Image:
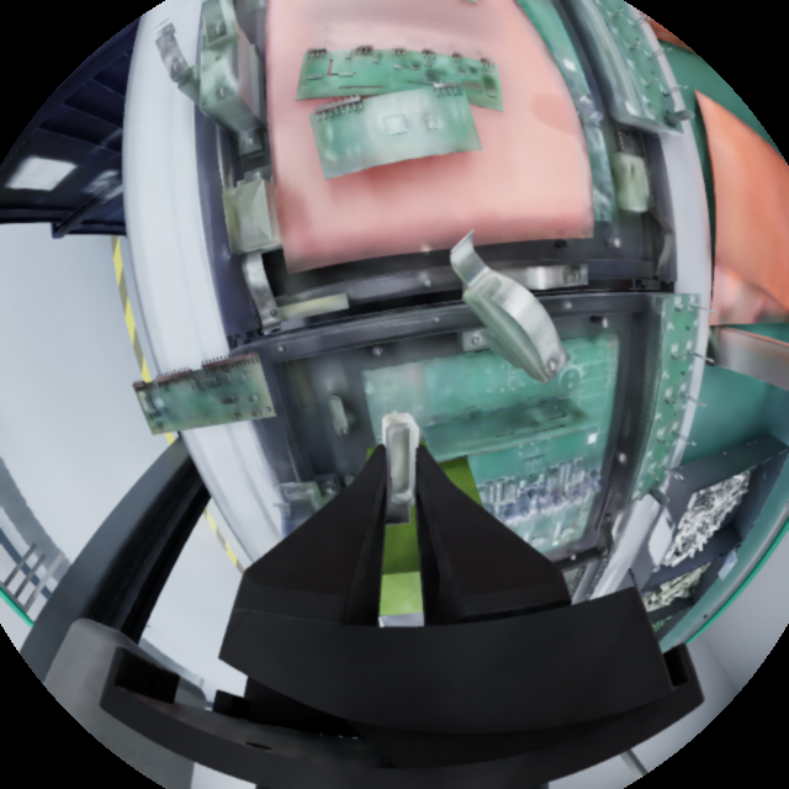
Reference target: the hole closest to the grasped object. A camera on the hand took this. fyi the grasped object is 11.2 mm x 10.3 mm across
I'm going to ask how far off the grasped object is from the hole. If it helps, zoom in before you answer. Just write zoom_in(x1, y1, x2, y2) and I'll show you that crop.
zoom_in(310, 430, 490, 610)
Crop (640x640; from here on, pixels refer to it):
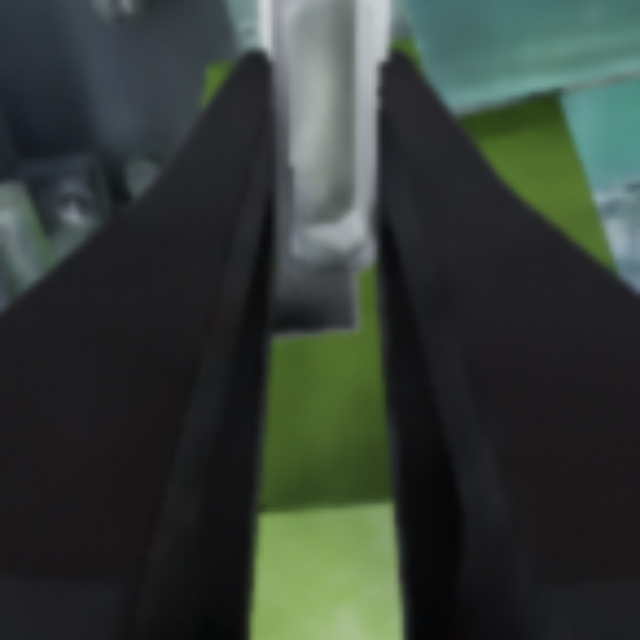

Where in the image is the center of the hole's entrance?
(304, 301)

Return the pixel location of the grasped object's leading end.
(322, 247)

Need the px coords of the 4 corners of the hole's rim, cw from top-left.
(258, 276), (351, 266), (354, 327), (255, 338)

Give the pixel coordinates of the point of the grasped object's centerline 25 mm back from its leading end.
(321, 52)

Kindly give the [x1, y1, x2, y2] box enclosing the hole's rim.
[255, 266, 354, 338]

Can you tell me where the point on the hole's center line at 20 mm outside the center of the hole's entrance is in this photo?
(279, 183)

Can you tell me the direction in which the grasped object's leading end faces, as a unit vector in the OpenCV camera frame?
[0.01, 0.95, 0.32]

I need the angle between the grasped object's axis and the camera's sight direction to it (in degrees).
52 degrees

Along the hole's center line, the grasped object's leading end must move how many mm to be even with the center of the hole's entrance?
17 mm

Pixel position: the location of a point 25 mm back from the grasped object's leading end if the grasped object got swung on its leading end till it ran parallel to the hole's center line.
(286, 63)

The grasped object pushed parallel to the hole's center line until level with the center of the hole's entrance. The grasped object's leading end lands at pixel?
(342, 349)

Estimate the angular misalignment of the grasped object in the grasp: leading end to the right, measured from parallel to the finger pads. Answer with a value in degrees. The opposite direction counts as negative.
0

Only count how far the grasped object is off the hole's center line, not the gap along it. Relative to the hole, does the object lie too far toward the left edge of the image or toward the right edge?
It lies too far toward the right edge.

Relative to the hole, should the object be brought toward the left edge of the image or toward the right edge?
It should be brought toward the left edge.

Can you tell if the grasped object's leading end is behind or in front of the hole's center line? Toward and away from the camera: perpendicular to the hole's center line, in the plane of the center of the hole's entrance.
In front

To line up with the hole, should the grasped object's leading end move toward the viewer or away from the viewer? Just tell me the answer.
Away

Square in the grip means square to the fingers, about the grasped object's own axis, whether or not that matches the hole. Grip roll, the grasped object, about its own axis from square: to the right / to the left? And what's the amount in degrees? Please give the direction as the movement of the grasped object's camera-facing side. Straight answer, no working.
Right, 9 degrees

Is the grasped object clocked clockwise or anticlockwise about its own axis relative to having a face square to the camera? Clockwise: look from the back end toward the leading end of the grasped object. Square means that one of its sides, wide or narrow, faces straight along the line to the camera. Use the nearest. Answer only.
Anticlockwise

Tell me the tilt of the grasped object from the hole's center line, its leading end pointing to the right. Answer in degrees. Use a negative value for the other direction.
-9

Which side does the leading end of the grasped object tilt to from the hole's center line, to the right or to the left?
Left

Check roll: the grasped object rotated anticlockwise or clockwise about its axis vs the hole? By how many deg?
Anticlockwise, 9 degrees

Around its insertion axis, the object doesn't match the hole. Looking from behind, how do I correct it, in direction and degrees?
Clockwise by 9°
